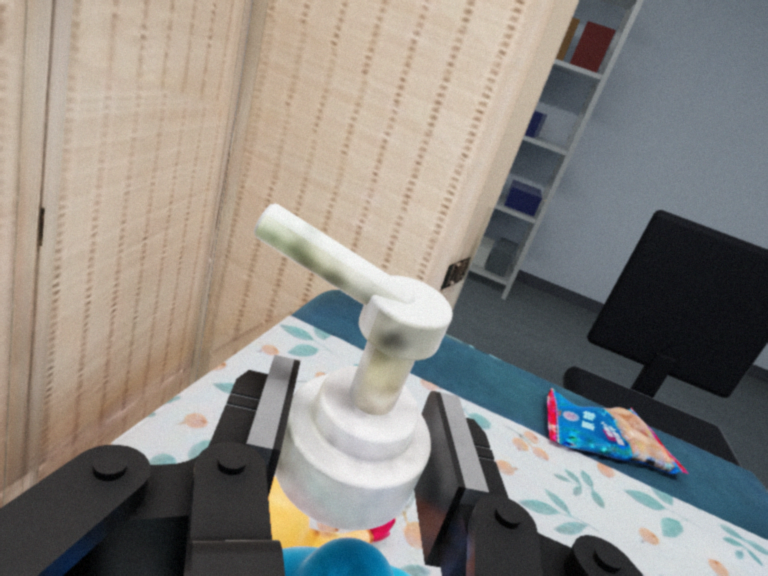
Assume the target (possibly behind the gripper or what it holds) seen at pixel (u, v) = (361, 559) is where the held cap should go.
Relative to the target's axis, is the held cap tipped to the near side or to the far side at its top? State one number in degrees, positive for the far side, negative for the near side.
-7
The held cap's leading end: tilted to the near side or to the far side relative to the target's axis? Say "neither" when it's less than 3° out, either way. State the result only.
Far side
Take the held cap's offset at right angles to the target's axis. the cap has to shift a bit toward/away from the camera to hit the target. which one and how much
away, 6.3 mm
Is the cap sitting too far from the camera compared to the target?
No
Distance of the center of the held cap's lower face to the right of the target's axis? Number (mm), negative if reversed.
-13.6
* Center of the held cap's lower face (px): (343, 467)
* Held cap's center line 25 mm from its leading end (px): (372, 396)
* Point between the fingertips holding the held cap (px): (357, 418)
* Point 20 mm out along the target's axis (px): (382, 509)
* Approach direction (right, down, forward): [-0.31, 0.87, 0.38]
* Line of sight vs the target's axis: 42°
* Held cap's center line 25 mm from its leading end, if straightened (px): (373, 388)
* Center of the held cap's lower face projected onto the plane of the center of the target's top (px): (309, 555)
